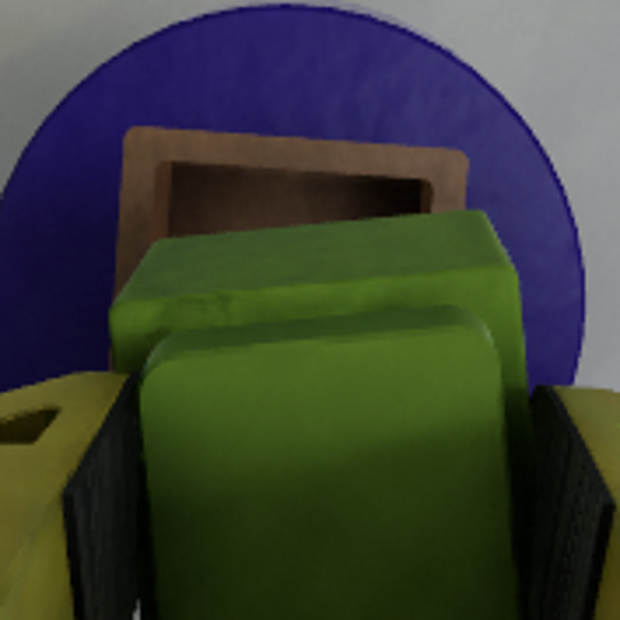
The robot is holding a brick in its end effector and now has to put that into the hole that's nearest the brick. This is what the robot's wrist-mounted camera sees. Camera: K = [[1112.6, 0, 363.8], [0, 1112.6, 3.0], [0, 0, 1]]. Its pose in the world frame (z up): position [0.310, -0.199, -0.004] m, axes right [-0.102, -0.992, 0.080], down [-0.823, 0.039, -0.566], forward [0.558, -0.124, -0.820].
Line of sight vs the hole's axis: 19°
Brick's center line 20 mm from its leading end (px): (331, 491)
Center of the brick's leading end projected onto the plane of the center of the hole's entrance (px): (334, 292)
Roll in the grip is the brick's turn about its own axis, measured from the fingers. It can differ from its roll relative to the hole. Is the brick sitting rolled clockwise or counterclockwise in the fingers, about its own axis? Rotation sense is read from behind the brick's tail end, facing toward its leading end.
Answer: Counterclockwise
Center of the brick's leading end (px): (334, 388)
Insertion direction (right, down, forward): [-0.03, -0.06, 1.00]
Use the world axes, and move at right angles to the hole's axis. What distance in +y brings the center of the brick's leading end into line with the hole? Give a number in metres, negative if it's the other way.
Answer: +0.0060
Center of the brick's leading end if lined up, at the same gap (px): (271, 406)
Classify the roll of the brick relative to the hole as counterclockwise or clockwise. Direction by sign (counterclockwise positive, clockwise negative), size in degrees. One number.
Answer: +10
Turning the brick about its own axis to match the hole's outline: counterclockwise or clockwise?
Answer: Clockwise
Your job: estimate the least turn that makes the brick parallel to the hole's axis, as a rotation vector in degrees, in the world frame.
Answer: [0, 0, 0]
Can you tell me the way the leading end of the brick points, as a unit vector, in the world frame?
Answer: [0.60, -0.11, -0.79]
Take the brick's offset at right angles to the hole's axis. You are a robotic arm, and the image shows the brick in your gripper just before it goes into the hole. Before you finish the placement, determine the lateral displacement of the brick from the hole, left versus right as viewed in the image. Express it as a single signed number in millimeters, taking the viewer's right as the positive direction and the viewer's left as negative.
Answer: +5.8 mm
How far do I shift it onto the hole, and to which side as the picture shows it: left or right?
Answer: 5.8 mm to the left
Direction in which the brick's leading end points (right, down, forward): [-0.02, -0.05, 1.00]
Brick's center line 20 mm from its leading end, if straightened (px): (333, 493)
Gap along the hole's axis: 0.0287 m
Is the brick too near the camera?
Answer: Yes
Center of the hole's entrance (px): (285, 306)
